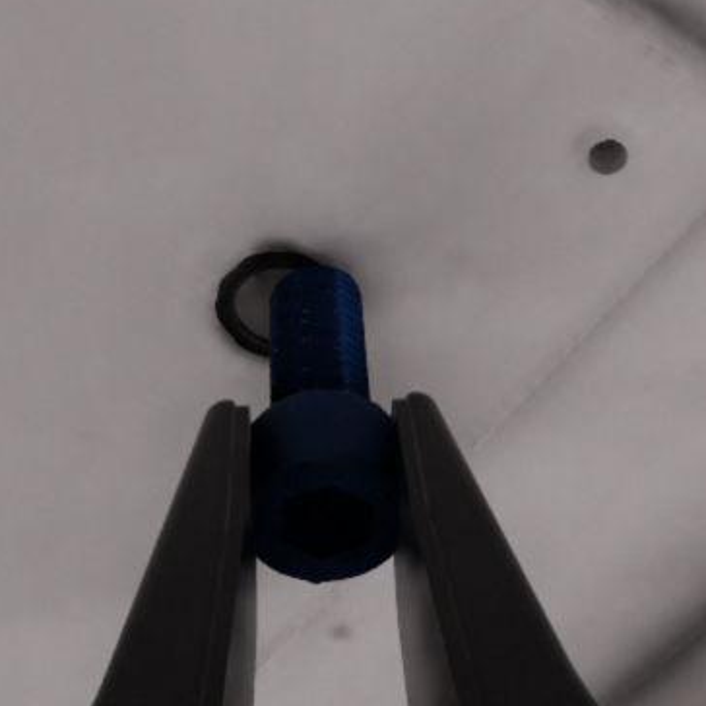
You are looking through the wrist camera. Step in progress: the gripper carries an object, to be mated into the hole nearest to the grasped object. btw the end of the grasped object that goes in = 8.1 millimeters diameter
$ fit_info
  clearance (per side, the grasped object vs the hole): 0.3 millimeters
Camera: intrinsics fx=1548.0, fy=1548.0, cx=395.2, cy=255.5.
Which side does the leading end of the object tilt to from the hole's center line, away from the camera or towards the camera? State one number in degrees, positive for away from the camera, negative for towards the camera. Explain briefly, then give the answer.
If it were straight, the object would be seen about 36° from end-on
It's seen about 36° from end-on
Its tail end leans 36 - 36 = 0°
Final answer: 0
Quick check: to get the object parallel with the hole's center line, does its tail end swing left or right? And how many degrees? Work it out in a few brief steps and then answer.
Leading end at (315, 298)
20 mm back along its center line: (322, 448)
If it were straight, that would be at (305, 449)
The difference has a component of 17.0 px right
At about 12.85 px/mm, that's 17.0 / 12.85 = 1.3 mm
Its tail end leans asin(1.3 / 20) = 4° that way, so its leading end points left
Final answer: 4° left
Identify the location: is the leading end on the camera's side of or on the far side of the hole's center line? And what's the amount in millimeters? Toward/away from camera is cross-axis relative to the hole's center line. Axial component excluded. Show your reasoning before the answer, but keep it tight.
Leading end at (315, 298), hole at (282, 308)
Gap along the axis ≈ 1.8 mm
Pushed straight in, it lands at (316, 287)
Its miss has a component of 23.3 px towards the camera
Scale that way ≈ 9.0 px/mm
Offset = 23.3 / 9.0 = 2.6 mm
Final answer: 2.6 mm to the camera's side
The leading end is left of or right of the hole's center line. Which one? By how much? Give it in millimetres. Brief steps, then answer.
Leading end at (315, 298), hole at (282, 308)
Gap along the axis ≈ 1.8 mm
Pushed straight in, it lands at (316, 287)
Its miss has a component of 31.8 px right
Scale that way ≈ 11.15 px/mm
Offset = 31.8 / 11.15 = 2.9 mm
Final answer: 2.9 mm right
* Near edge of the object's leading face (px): (318, 260)
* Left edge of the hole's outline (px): (233, 304)
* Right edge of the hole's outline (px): (331, 311)
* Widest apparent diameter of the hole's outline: 97 px
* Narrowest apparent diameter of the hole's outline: 77 px
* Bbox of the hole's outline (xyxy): [234, 268, 331, 346]
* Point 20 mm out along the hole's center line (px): (268, 456)
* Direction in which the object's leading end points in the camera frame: [-0.07, -0.56, 0.82]
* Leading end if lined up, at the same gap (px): (281, 319)
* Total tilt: 4°
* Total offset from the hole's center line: 3.8 mm
